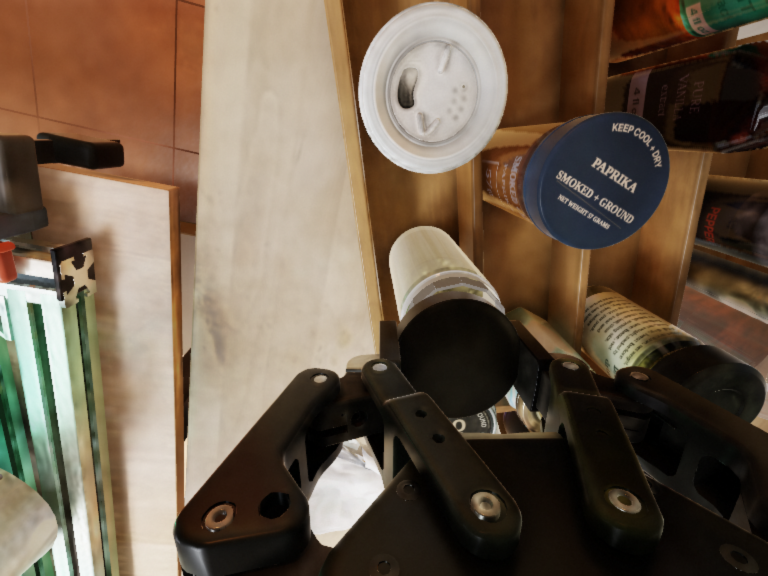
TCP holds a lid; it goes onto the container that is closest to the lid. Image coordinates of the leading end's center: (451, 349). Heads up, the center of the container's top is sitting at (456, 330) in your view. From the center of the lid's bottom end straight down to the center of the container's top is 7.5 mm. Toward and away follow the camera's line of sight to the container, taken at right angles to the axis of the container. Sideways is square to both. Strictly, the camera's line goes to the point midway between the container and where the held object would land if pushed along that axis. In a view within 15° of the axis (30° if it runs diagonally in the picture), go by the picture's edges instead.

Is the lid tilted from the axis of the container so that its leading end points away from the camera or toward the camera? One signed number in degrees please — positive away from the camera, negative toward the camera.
8.4

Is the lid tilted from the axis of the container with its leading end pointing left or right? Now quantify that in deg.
left, 3.5°

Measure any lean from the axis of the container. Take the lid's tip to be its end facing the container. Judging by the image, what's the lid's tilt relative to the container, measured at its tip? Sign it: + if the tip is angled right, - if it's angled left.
-3.5°

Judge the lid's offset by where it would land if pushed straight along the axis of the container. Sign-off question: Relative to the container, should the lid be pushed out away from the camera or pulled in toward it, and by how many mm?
In toward the camera, 3 mm
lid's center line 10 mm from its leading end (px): (456, 358)
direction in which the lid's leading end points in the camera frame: [-0.04, -0.23, 0.97]
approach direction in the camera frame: [-0.04, -0.38, 0.93]
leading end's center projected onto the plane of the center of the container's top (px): (447, 340)
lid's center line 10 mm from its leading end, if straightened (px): (456, 362)
